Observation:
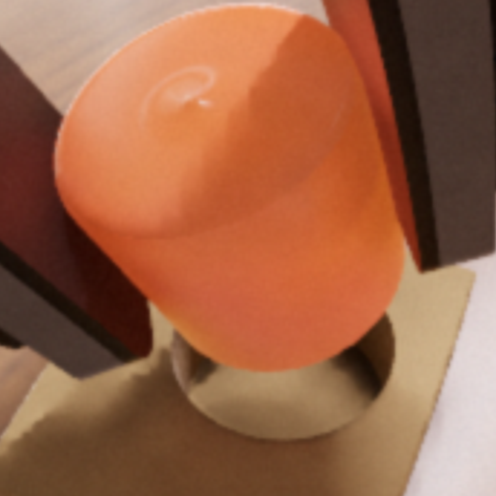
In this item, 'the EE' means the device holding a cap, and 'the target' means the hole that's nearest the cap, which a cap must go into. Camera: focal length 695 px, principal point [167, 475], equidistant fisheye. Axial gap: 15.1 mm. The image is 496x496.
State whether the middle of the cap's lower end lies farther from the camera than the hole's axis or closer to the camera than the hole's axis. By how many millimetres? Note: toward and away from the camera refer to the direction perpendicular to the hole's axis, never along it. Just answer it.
farther, 0.3 mm

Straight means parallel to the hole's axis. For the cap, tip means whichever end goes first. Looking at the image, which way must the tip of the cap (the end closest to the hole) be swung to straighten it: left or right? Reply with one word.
left

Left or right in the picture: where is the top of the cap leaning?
Left

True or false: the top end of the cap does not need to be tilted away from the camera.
False

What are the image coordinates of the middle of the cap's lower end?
[279, 256]

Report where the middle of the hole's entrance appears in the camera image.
[282, 339]

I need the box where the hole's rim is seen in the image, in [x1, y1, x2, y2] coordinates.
[171, 256, 395, 439]

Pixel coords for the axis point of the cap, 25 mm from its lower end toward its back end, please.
[192, 100]

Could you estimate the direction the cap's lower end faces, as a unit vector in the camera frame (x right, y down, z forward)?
[0.40, 0.24, 0.89]

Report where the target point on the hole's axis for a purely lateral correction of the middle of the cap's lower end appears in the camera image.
[277, 258]

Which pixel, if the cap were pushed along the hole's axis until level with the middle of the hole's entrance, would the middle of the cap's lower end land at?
[283, 337]

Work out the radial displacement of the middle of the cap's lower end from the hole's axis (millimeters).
0.3 mm
